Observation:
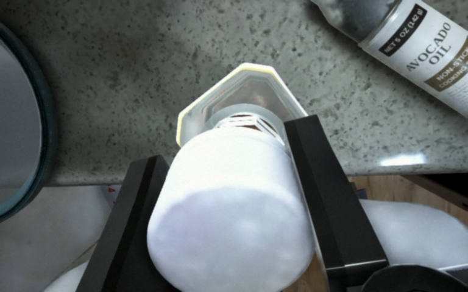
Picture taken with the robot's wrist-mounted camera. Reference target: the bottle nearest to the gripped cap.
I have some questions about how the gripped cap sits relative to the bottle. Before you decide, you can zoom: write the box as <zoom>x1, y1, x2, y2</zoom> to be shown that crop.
<zoom>110, 70, 320, 280</zoom>
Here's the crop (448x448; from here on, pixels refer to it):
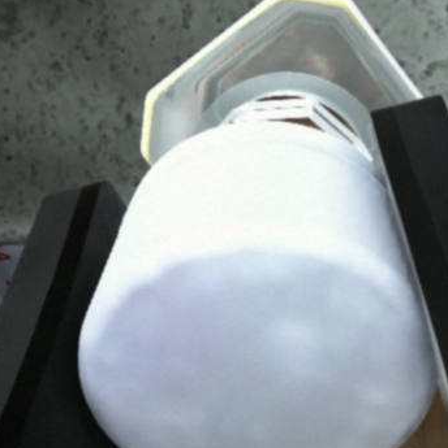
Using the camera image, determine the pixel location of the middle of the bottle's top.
[278, 203]
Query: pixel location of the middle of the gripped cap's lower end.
[265, 244]
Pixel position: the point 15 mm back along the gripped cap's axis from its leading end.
[260, 330]
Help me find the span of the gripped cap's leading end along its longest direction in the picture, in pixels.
277
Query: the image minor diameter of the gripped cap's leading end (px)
233
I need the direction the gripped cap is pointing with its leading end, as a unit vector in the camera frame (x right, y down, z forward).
[0.03, -0.40, 0.91]
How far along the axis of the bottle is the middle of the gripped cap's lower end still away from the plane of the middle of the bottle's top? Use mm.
Can't tell exactly from nearly end-on: probably 7 to 18 mm. A look from the side would help.
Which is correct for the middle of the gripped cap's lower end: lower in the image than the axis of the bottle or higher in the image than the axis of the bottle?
Lower
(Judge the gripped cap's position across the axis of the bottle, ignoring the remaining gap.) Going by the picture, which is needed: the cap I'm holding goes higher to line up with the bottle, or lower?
higher
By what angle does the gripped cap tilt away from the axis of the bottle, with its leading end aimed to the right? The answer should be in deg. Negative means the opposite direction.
-3
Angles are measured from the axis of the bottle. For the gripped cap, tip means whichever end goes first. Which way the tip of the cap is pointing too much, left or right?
It points too much to the left.
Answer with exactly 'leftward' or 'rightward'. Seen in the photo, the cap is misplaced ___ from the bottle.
leftward
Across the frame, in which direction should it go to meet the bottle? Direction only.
right
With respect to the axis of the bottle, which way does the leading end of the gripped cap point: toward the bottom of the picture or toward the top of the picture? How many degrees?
14 degrees up
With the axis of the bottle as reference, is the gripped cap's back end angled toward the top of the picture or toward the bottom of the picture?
Down
